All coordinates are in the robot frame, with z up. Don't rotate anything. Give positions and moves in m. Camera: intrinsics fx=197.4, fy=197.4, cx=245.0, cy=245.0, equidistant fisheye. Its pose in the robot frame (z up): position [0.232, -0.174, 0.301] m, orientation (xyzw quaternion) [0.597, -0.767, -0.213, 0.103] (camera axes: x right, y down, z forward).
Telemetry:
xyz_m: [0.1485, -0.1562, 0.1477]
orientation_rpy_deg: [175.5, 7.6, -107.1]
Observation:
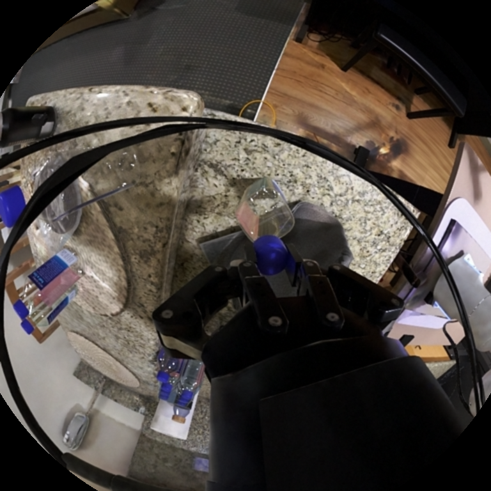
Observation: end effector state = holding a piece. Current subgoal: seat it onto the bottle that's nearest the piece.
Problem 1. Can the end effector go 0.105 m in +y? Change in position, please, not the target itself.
[0.0000, 0.1050, 0.0000]
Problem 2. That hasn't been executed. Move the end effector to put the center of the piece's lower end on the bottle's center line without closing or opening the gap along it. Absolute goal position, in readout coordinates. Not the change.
[0.1572, -0.1555, 0.1477]
